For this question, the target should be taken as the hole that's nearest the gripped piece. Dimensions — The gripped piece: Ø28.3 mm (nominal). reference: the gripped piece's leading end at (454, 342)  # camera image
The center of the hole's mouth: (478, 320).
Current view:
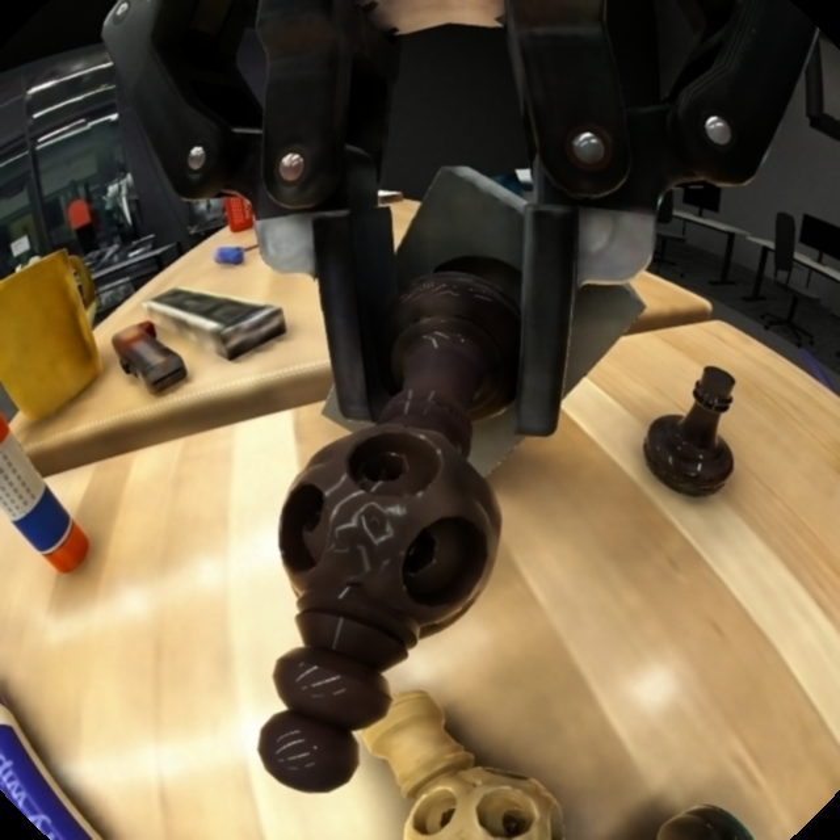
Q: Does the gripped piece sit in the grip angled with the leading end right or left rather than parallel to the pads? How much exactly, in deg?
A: left, 1°
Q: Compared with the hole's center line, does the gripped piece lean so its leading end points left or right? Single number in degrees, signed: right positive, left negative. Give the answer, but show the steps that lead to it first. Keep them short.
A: Leading end at (454, 342)
50 mm back along its center line: (377, 587)
If it were straight, that would be at (350, 584)
The difference has a component of 26.4 px right
At about 11.0 px/mm, that's 26.4 / 11.0 = 2.4 mm
Its tail end leans asin(2.4 / 50) = 3° that way, so its leading end points left
Answer: -3
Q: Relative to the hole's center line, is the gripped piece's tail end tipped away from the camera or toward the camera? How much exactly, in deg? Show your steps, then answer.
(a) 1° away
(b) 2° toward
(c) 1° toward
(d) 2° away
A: If it were straight, the gripped piece would be seen about 28° from end-on
It's seen about 26° from end-on
Its tail end leans 28 - 26 = 2° toward the camera, so its leading end points away from the camera
Answer: b
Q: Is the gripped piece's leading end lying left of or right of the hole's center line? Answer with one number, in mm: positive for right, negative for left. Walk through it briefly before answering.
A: Leading end at (454, 342), hole at (478, 320)
Gap along the axis ≈ 13.2 mm
Pushed straight in, it lands at (465, 316)
Its miss has a component of 13.4 px left
Scale that way ≈ 4.62 px/mm
Offset = 13.4 / 4.62 = 2.9 mm
Answer: -2.9
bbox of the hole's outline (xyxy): [413, 255, 547, 378]
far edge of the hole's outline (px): (457, 374)
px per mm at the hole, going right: 4.6
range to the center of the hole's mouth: 8.5 cm
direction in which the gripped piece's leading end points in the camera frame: [0.21, -0.59, 0.78]
